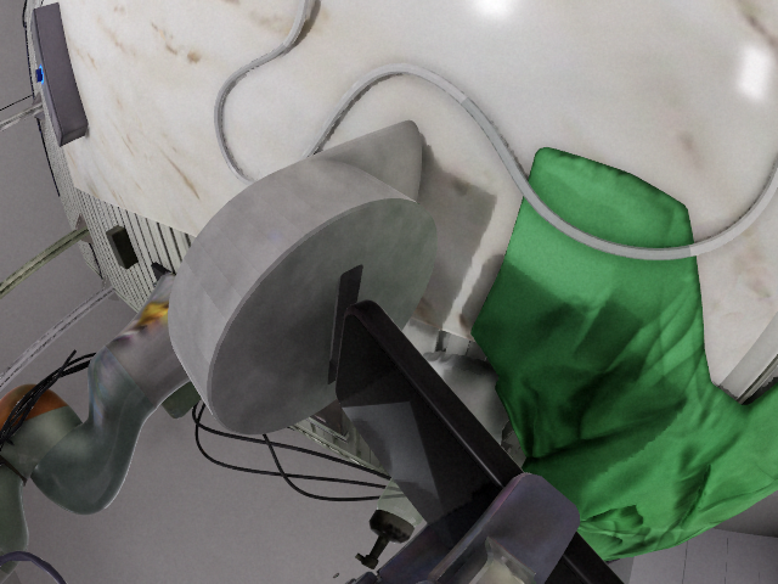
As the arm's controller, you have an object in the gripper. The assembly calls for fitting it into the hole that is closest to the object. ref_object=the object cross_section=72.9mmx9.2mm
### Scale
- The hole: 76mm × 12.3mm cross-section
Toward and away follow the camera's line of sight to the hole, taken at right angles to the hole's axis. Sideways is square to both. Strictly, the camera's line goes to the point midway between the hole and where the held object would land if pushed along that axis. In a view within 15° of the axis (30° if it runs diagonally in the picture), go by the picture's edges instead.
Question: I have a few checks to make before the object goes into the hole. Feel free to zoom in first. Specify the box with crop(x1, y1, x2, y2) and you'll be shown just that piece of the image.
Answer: crop(200, 180, 570, 550)
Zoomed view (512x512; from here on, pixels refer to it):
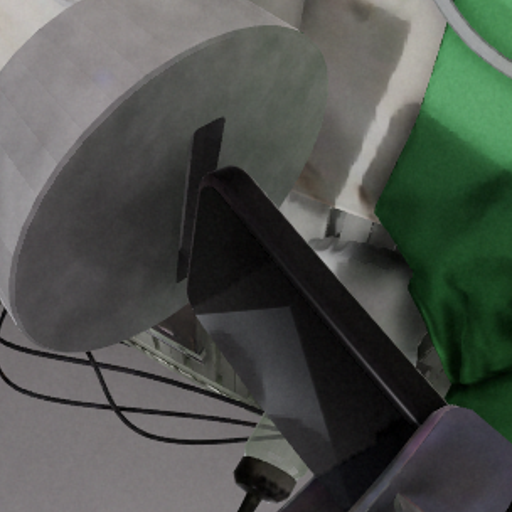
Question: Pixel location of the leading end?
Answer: (201, 237)
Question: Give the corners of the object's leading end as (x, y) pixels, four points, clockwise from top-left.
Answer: (198, 171), (227, 160), (204, 282), (183, 292)
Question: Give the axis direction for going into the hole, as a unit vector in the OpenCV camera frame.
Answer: [-0.71, -0.58, 0.40]
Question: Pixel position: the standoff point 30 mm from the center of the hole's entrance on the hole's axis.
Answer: (264, 278)
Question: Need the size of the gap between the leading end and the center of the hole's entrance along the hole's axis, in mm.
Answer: 7.6
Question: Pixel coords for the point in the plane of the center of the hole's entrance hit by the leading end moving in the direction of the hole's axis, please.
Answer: (185, 221)
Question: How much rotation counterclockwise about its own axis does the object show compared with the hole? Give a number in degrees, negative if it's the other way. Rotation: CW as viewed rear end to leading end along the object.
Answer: 1
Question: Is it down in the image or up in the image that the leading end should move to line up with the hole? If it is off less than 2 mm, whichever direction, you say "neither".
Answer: Up
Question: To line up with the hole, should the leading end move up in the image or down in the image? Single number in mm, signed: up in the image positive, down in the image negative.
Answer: 3.9
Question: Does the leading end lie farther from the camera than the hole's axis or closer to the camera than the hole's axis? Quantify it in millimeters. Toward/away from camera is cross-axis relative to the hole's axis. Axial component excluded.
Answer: 2.4 mm closer
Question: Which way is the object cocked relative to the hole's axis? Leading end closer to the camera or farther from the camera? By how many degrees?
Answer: 4° farther
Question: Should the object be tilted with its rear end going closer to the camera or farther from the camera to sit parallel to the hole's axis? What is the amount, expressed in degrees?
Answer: 4° farther
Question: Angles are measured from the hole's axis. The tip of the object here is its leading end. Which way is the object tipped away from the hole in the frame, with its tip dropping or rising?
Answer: rising
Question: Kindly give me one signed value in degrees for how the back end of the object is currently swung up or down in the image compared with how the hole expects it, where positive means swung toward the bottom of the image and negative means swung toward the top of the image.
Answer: +9°
